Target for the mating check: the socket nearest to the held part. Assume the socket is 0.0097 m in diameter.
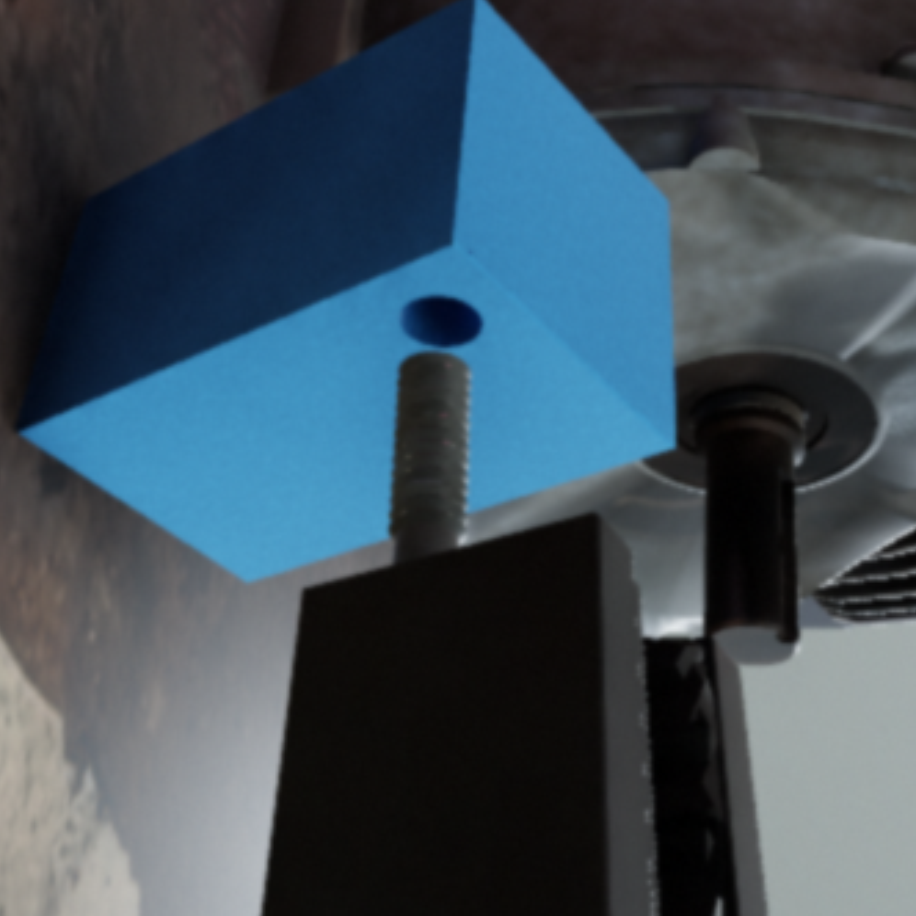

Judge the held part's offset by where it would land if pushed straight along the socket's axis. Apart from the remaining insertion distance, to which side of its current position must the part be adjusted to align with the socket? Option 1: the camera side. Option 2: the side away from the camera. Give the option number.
2
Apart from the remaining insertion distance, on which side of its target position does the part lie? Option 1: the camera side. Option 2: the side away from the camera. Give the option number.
1
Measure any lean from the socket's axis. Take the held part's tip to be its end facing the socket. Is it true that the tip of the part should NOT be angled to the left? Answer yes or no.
yes
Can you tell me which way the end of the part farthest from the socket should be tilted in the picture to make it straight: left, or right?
Left
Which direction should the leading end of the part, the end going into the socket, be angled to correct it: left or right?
right
